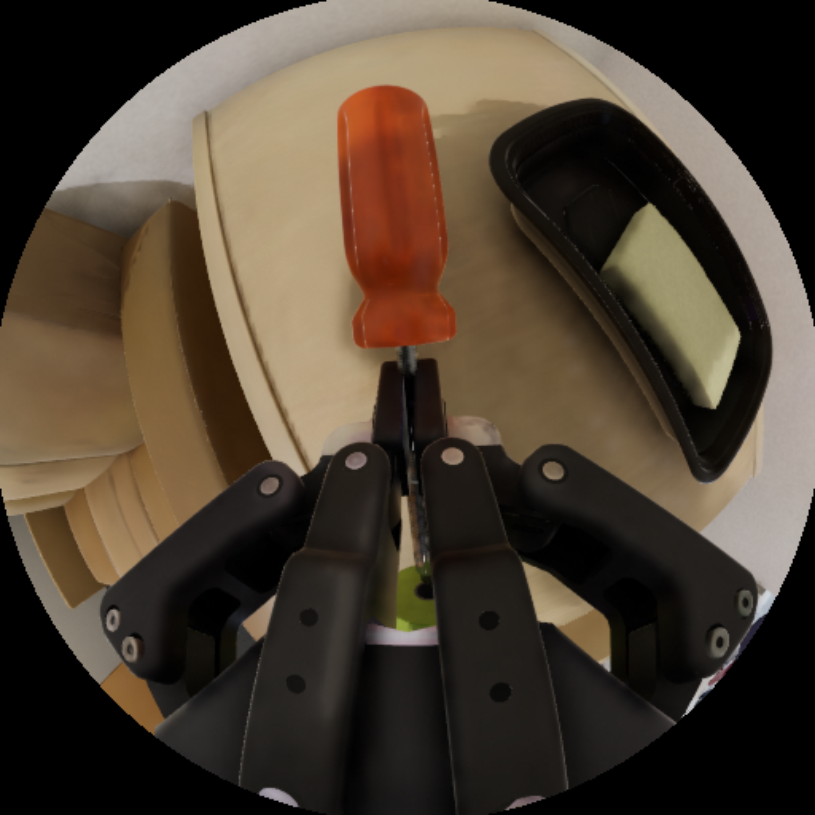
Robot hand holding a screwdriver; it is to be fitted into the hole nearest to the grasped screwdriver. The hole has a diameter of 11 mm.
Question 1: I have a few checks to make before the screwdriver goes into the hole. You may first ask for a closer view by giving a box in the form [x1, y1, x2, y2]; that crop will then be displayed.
[350, 500, 510, 660]
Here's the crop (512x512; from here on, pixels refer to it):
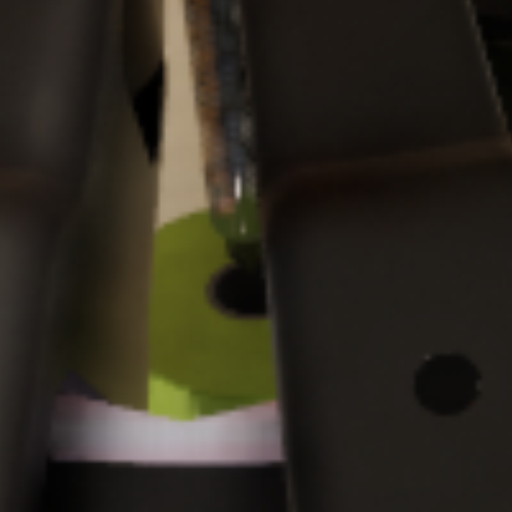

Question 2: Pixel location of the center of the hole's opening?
[254, 288]

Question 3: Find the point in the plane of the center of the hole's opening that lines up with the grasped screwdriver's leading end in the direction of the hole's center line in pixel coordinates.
[251, 278]

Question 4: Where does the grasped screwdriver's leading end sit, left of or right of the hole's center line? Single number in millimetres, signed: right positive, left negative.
-0.3

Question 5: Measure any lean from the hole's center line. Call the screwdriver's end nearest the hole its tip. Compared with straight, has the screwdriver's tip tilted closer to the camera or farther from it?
Farther from the camera.

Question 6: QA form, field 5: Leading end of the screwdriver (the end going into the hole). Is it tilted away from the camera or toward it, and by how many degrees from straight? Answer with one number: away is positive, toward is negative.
9.3°

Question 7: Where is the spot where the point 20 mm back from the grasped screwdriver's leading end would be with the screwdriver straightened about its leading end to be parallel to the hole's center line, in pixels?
[244, 163]

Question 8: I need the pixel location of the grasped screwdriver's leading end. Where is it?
[251, 270]

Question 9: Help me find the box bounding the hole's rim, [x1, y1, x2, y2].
[214, 263, 293, 314]

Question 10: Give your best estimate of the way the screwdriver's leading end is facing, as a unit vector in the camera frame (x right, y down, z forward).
[0.10, 0.95, 0.29]

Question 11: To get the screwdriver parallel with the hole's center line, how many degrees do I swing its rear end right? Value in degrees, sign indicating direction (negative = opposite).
0.8
